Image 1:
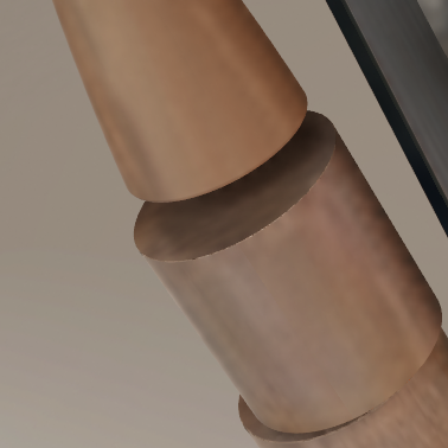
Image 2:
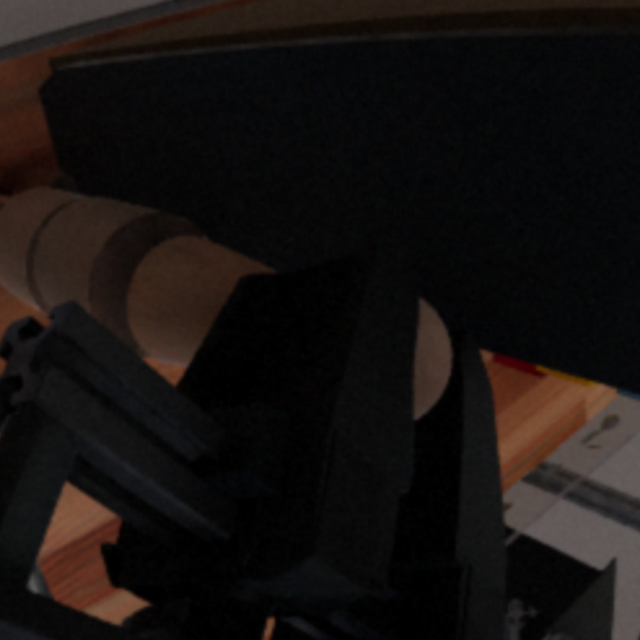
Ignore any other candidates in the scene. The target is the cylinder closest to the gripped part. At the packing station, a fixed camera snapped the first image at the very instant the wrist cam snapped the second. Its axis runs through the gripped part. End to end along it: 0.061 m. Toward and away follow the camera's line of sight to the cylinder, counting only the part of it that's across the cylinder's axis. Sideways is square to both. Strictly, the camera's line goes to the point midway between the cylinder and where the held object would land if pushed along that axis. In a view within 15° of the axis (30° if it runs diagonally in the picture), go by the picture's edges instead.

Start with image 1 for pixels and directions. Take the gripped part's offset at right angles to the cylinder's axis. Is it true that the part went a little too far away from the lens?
No
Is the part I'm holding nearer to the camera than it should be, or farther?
It's nearer than it should be.
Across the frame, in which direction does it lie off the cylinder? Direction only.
right
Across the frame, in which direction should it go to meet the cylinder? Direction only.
left
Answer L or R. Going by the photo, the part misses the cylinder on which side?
R
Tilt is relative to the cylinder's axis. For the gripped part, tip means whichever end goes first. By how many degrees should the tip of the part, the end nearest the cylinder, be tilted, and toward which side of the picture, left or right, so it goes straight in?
4° to the right
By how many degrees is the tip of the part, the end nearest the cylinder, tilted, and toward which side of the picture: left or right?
4° to the left
